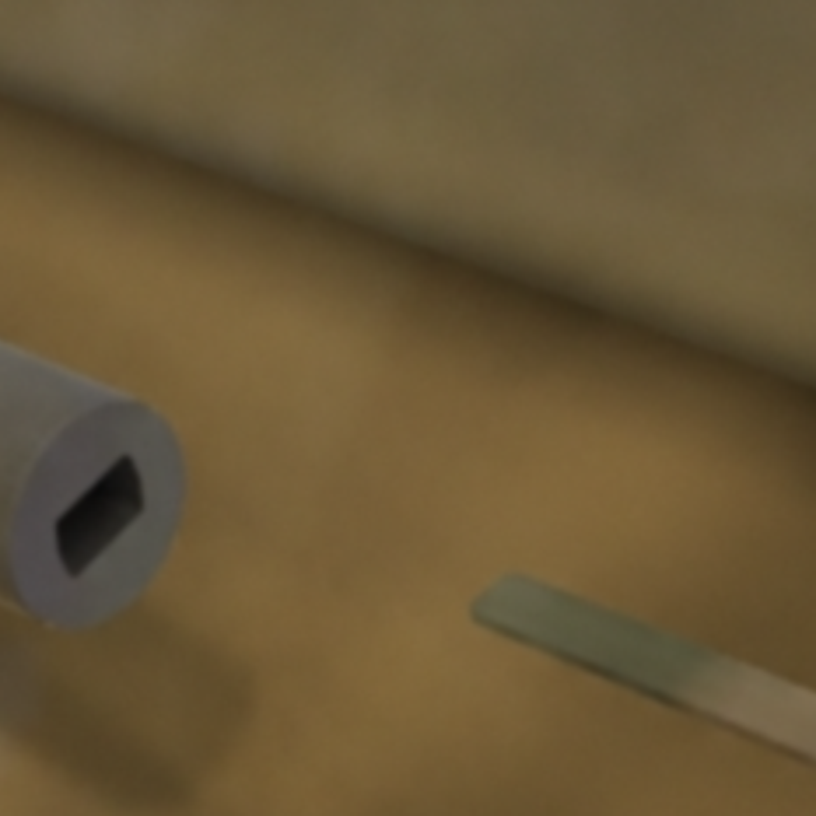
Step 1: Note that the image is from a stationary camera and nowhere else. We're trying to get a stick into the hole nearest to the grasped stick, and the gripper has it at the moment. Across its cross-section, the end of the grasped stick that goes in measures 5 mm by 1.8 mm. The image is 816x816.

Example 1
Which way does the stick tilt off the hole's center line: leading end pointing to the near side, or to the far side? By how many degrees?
7° to the far side
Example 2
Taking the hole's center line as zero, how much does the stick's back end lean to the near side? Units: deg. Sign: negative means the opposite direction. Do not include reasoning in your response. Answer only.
7
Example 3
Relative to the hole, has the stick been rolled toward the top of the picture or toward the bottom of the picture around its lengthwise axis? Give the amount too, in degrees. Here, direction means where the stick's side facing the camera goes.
5° up
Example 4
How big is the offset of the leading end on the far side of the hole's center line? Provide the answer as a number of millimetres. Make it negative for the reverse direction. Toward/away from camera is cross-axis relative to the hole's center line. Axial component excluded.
8.0
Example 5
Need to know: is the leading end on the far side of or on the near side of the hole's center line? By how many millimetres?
8.0 mm to the far side
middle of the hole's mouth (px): (100, 516)
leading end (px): (490, 595)
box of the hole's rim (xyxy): [55, 454, 143, 577]
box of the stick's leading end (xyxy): [464, 569, 516, 621]
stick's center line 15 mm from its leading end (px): (656, 670)
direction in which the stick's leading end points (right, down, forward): [-0.66, -0.35, 0.67]
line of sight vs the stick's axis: 48°
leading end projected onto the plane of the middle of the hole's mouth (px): (204, 470)
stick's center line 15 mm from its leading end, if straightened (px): (673, 675)
